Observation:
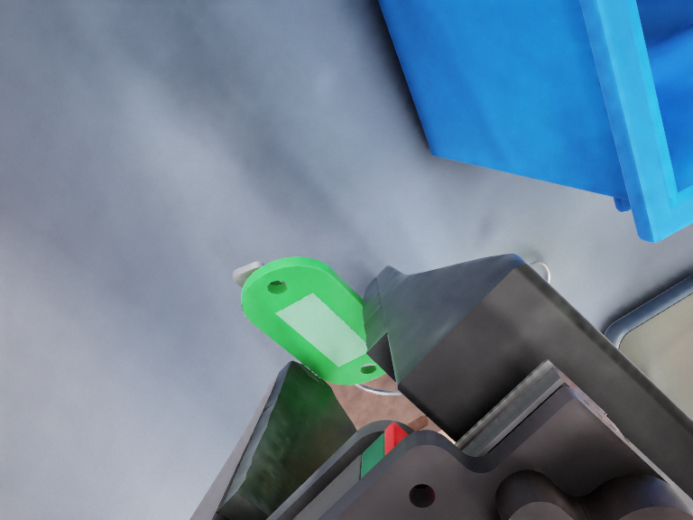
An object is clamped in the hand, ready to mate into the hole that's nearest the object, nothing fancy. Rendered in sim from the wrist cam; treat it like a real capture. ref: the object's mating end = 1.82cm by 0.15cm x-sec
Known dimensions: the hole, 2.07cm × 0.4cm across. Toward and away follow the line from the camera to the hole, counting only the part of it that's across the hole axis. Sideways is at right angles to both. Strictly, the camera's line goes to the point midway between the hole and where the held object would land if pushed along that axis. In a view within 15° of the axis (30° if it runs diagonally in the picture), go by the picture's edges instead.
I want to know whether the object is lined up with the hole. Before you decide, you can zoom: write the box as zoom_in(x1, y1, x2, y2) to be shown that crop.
zoom_in(240, 200, 550, 510)
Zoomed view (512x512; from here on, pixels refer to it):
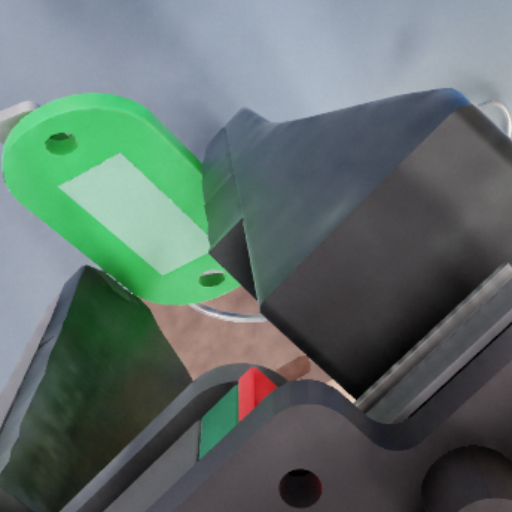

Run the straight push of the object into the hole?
Not yet. Twist the object 24° counterclockwise, as seen from its back end. Move the object 9.7 mm down in the image and 2.6 mm away from the camera. Then guide it straight in.

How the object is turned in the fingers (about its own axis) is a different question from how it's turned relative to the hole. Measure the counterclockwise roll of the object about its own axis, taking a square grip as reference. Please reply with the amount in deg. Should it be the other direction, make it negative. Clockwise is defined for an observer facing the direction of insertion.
-35
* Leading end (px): (264, 319)
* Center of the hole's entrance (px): (258, 391)
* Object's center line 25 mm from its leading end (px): (180, 249)
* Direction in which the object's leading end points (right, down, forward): [0.54, 0.54, 0.65]
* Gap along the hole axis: 14.3 mm
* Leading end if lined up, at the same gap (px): (216, 358)
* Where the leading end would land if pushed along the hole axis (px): (304, 354)
